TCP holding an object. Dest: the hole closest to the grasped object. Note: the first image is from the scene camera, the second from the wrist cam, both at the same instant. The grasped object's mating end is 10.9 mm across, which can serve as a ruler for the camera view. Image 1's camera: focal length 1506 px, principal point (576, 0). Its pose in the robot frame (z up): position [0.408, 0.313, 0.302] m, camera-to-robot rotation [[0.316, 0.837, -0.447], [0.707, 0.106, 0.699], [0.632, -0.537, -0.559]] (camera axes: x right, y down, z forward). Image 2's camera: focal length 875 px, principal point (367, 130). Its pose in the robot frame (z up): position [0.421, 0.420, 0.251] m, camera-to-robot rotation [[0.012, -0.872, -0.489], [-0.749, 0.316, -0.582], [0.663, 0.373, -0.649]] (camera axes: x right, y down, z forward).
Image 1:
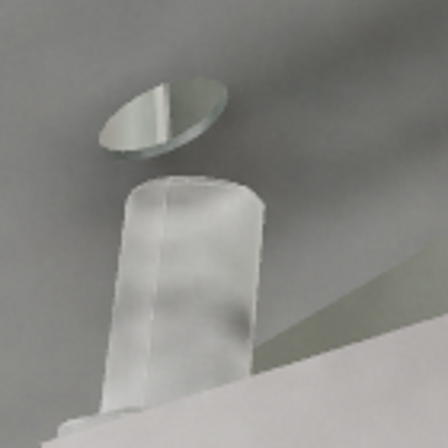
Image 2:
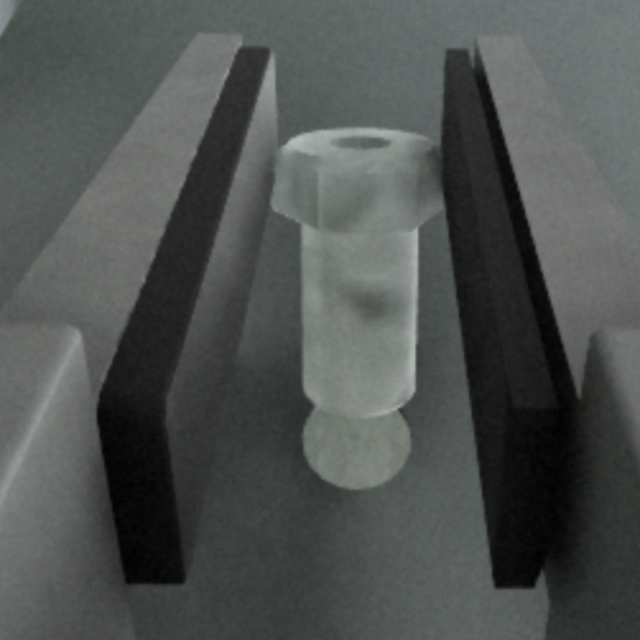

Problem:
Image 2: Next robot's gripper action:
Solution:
Tilt the object's back end 29° toward the camera, pivoting on its leading end. Then guide it straight in.
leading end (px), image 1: (197, 196)
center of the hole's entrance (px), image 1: (164, 118)
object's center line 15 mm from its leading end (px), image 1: (178, 380)
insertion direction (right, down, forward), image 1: [-0.50, -0.76, 0.41]
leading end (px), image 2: (359, 391)
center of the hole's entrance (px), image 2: (357, 437)
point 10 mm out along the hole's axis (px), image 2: (355, 382)
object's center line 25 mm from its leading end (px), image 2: (360, 142)
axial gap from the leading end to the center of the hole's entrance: 8.0 mm
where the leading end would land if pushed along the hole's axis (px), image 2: (360, 434)
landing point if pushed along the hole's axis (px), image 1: (159, 119)

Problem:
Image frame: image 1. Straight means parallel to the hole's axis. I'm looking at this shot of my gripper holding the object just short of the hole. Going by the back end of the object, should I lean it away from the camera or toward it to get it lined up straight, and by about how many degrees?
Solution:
Toward the camera, 4°
